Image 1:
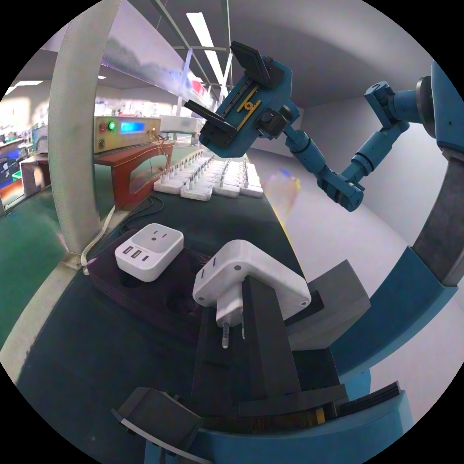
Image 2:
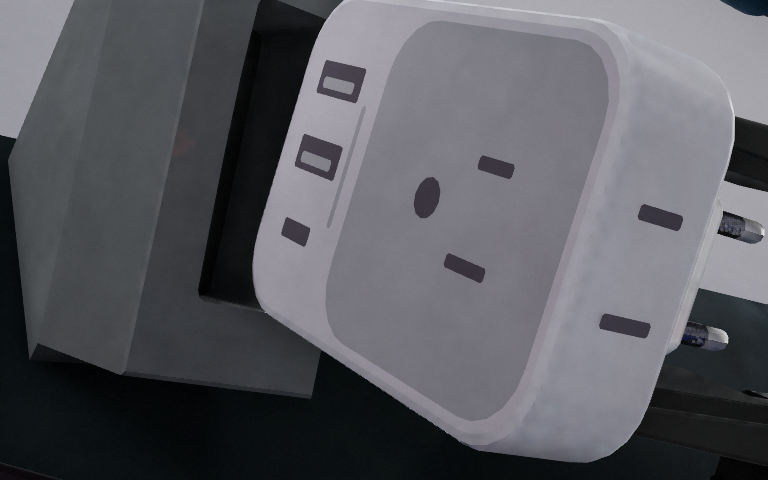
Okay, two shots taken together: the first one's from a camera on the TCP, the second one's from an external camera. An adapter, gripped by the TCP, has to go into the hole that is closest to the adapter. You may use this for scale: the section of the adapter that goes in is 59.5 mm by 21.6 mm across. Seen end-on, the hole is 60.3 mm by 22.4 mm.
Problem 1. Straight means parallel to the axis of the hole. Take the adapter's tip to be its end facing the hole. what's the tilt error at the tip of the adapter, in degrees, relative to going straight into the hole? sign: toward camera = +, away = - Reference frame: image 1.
+11°
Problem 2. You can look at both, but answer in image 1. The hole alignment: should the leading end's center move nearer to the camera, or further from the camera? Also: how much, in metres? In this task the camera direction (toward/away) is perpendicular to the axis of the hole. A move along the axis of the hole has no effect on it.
0.0018 m further
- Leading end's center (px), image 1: [288, 308]
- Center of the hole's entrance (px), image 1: [293, 312]
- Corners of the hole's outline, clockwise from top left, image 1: [267, 314], [317, 288], [324, 308], [270, 333]
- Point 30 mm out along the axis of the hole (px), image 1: [278, 303]
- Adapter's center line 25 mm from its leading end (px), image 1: [269, 299]
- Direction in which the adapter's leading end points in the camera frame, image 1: [0.79, 0.52, 0.33]
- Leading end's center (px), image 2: [327, 156]
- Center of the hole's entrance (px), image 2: [273, 158]
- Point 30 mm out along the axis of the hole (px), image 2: [368, 164]
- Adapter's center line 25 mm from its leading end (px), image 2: [397, 181]
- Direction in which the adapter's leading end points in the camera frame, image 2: [-0.51, -0.23, 0.83]
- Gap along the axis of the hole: 0.0159 m
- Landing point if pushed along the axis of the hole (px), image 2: [279, 153]
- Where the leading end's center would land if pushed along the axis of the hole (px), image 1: [295, 312]
